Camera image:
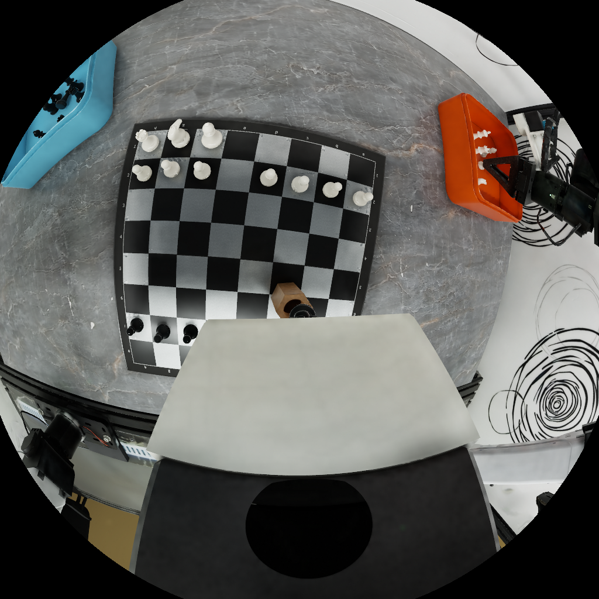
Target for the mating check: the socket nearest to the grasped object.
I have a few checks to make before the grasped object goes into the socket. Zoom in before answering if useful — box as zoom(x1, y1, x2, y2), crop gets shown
zoom(260, 250, 360, 350)
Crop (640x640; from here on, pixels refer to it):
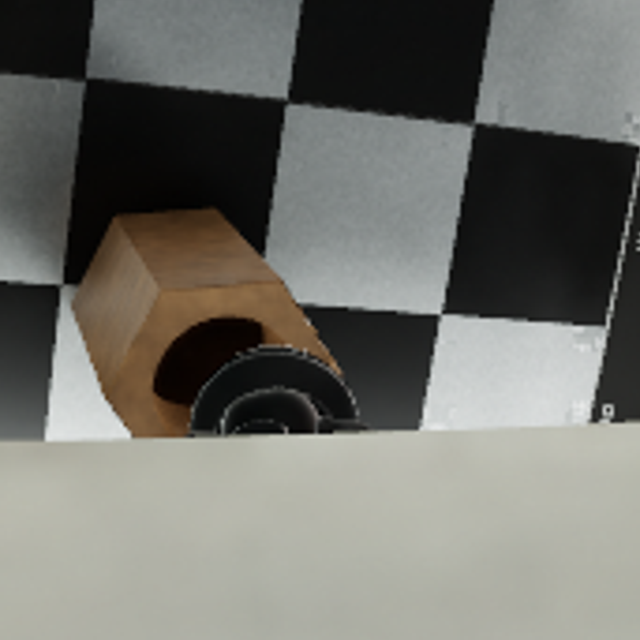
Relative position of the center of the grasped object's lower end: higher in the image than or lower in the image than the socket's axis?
higher
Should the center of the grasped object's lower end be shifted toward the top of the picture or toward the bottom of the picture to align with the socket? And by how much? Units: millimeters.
5.6 mm down
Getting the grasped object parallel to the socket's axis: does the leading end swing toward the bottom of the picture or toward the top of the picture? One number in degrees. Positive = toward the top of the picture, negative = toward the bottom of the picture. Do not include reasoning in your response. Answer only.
-4.9
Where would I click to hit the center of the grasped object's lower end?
[273, 415]
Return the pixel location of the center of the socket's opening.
[225, 387]
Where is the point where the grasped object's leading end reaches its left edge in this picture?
[193, 414]
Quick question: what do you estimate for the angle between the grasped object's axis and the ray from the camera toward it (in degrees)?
25.7
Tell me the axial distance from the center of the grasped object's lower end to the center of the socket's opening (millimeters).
25.6
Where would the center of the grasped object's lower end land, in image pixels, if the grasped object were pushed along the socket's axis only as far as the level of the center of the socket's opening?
[226, 346]
